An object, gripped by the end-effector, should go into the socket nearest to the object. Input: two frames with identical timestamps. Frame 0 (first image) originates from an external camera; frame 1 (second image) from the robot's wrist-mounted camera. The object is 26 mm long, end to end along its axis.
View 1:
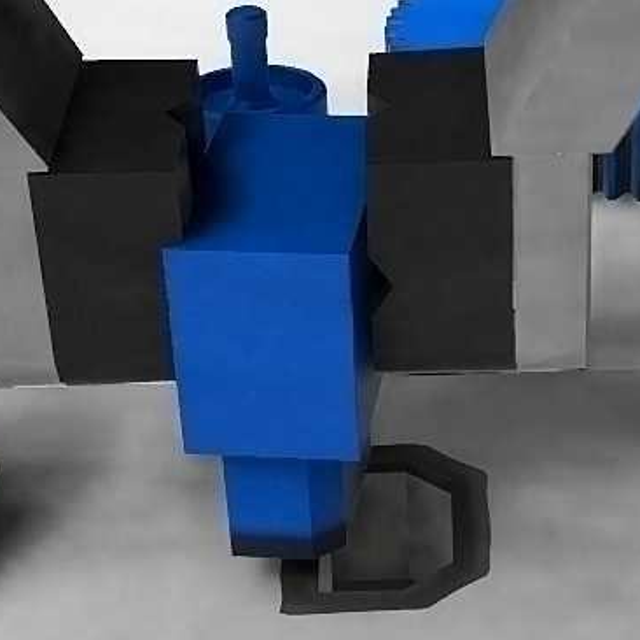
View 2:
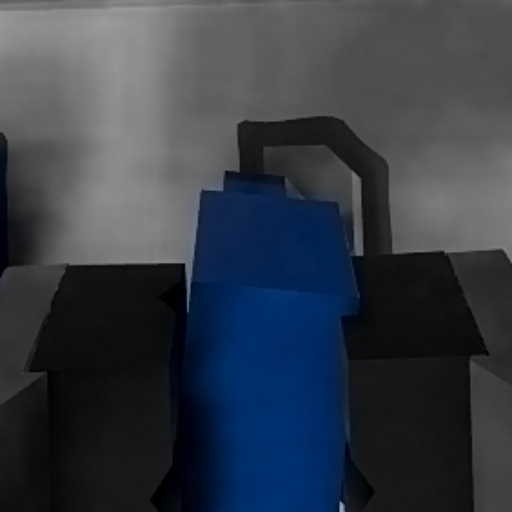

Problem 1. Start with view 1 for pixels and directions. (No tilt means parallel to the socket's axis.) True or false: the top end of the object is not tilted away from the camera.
True

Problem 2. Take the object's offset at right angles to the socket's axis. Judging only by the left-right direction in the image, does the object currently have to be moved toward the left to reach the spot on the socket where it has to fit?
No

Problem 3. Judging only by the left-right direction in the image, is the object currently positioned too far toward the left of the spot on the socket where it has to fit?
Yes
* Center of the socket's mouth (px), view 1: [386, 524]
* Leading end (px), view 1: [305, 493]
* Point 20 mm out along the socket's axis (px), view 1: [375, 283]
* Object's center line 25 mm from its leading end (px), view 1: [283, 191]
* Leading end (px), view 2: [257, 257]
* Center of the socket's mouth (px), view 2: [314, 239]
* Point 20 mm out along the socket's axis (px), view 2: [331, 339]
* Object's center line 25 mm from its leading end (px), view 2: [261, 425]
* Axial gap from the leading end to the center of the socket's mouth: 3.1 mm
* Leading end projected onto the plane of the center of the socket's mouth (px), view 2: [257, 244]
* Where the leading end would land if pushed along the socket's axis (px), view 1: [308, 529]
